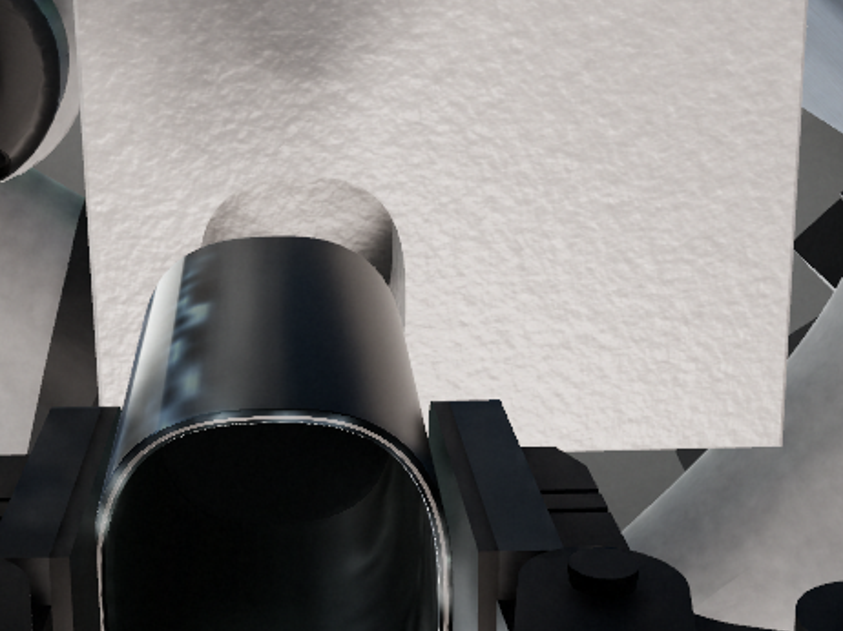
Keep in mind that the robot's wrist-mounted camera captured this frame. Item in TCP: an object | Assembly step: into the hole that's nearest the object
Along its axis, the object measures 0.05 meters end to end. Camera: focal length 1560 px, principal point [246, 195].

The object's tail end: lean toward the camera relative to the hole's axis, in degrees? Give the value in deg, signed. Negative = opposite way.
-1
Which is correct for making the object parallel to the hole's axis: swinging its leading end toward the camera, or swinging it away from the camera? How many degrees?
away, 1°
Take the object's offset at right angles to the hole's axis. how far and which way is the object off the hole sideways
4.1 mm left
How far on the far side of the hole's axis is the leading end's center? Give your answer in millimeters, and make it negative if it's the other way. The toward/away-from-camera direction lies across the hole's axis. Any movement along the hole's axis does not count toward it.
-10.1
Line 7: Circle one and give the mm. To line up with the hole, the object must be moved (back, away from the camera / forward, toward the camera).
Back, away from the camera, 10.1 mm
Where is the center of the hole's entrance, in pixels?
[302, 296]
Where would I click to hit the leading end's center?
[273, 382]
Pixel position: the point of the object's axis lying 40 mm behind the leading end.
[272, 552]
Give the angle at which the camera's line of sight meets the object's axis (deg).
23°
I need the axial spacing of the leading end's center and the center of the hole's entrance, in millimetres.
60.9 mm
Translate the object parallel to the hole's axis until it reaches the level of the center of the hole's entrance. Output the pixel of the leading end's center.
[274, 235]
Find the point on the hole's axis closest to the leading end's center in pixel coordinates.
[309, 460]
